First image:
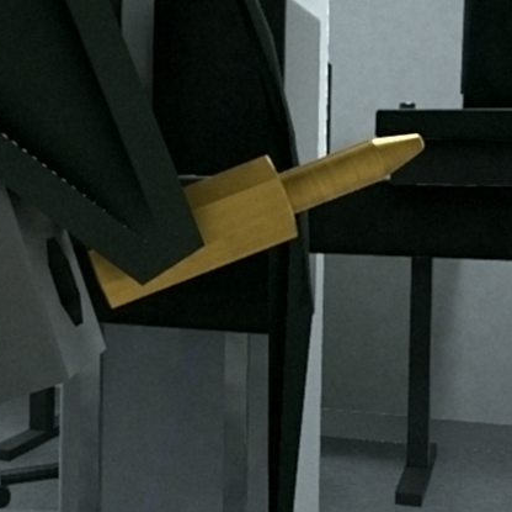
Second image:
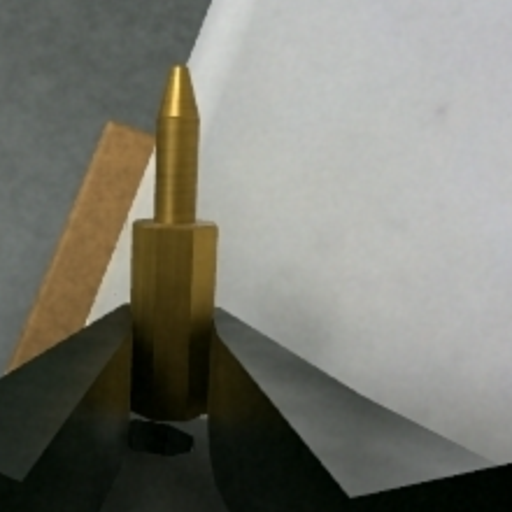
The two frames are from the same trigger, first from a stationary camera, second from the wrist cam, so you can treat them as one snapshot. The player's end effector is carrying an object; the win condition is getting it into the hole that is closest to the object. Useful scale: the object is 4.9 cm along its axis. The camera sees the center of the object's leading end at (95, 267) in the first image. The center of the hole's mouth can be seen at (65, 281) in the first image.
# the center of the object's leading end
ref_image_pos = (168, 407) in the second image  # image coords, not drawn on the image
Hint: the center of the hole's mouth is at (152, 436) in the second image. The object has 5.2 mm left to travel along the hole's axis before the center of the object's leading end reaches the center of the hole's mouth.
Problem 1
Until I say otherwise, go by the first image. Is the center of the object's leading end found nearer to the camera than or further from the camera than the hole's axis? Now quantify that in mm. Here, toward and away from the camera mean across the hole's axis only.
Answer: nearer, 2 mm

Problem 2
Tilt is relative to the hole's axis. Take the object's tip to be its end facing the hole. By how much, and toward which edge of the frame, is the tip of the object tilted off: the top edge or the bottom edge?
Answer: 2° toward the bottom edge

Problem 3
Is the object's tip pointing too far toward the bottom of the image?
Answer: Yes

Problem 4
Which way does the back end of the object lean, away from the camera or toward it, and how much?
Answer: Away from the camera, 8 degrees.

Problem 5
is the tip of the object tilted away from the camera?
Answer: no
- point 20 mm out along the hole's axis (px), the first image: (196, 236)
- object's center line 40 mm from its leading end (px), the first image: (360, 165)
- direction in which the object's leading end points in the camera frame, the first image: [-0.93, 0.36, 0.00]
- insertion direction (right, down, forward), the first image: [-0.94, 0.32, 0.13]
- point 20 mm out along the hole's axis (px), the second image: (174, 310)
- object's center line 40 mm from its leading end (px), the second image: (177, 135)
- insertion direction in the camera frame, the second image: [-0.15, 0.97, 0.19]
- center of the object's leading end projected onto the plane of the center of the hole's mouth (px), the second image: (162, 439)
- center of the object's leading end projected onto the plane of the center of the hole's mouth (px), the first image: (61, 279)
